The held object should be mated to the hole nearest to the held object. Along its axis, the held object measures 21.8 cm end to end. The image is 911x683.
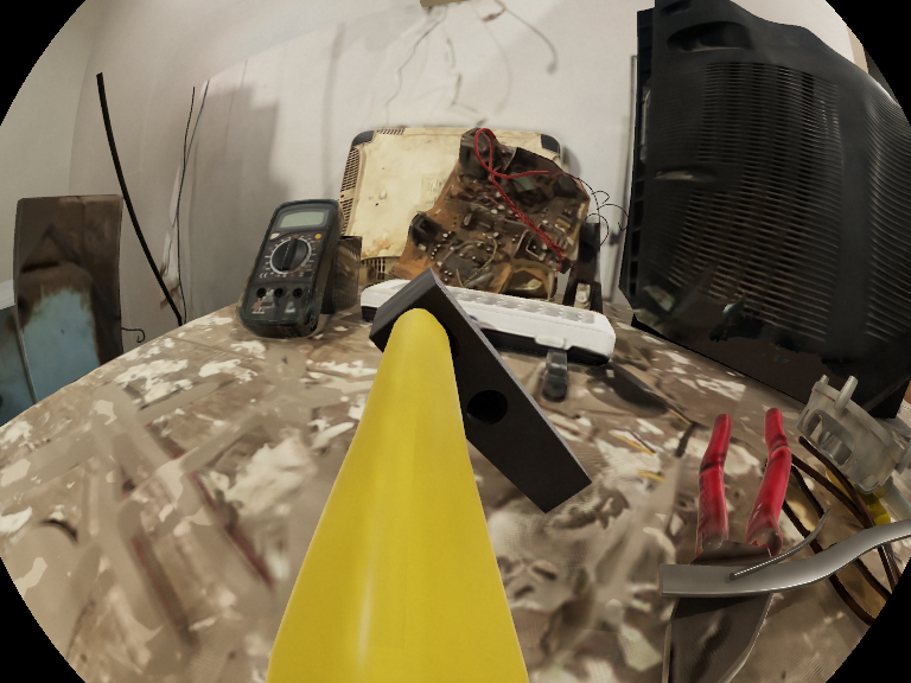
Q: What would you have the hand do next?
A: Swing the held object's back end 4° right, pivoting on its leading end. Shift the held object 2 mm right and 5 mm away from the camera. Then push it straight in.
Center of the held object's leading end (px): (421, 332)
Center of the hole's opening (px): (431, 344)
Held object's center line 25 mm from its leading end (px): (417, 375)
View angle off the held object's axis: 21°
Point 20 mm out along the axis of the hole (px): (437, 376)
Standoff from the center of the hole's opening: 3 mm
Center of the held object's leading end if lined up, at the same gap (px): (432, 348)
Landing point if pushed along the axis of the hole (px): (420, 329)
